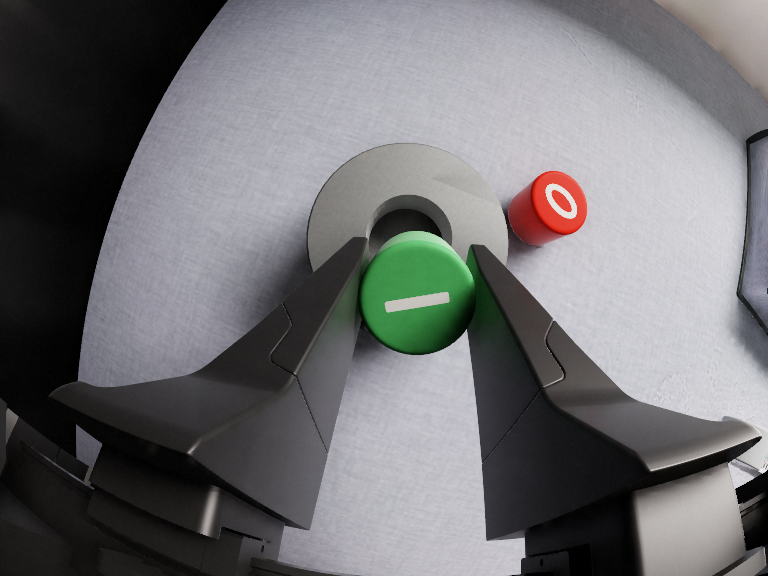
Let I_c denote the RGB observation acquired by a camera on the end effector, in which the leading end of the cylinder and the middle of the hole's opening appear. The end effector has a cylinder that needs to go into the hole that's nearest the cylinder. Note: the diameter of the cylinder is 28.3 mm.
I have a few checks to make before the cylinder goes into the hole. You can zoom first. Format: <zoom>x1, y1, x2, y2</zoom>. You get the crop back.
<zoom>250, 120, 530, 400</zoom>
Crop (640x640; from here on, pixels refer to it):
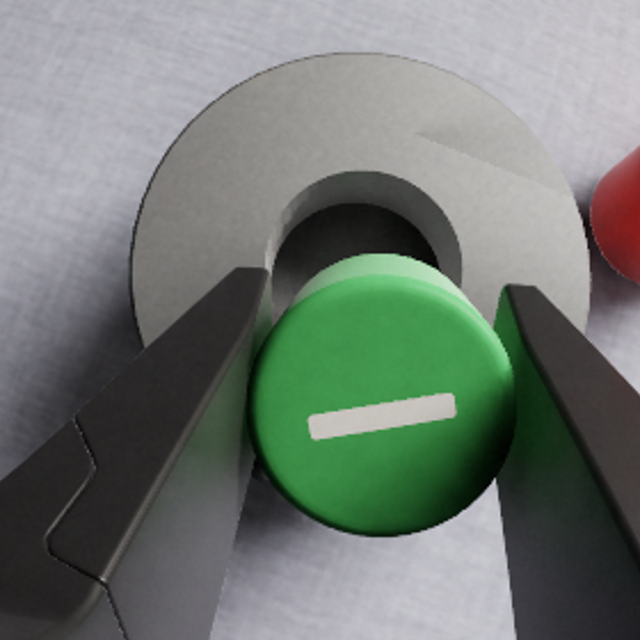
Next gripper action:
Tilt the cylinder's top 5° right and 17° up in the image, pivoting on its leading end. Move the cylinder 1.4 mm left and 14.1 mm up in the image. Then push it straight in.
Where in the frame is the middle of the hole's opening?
(364, 264)
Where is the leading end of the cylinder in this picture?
(379, 355)
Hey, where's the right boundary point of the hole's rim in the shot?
(462, 265)
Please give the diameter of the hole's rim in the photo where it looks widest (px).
198 px
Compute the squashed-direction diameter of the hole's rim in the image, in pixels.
191 px
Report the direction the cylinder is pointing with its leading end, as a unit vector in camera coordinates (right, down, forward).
[0.08, -0.25, 0.97]
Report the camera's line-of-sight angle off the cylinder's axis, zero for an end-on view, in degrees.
12°
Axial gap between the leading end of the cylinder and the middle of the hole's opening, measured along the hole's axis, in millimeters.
Unclear from nearly end-on: probably 0 to 9 mm. A side view would help.
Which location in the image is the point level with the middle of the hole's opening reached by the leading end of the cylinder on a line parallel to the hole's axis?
(375, 359)
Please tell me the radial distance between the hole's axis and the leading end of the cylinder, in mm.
14.2 mm
